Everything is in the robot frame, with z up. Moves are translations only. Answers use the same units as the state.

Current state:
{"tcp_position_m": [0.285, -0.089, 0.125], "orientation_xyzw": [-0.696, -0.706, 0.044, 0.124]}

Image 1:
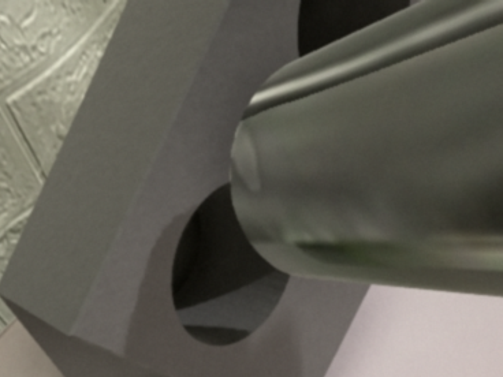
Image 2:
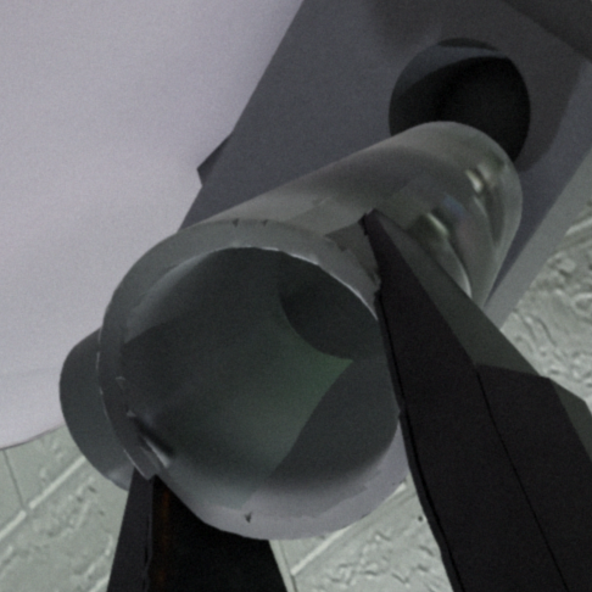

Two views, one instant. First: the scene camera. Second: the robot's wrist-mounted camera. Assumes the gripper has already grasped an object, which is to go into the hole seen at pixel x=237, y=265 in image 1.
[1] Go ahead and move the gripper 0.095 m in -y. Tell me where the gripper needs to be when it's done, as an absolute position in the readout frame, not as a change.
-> [0.285, -0.184, 0.125]
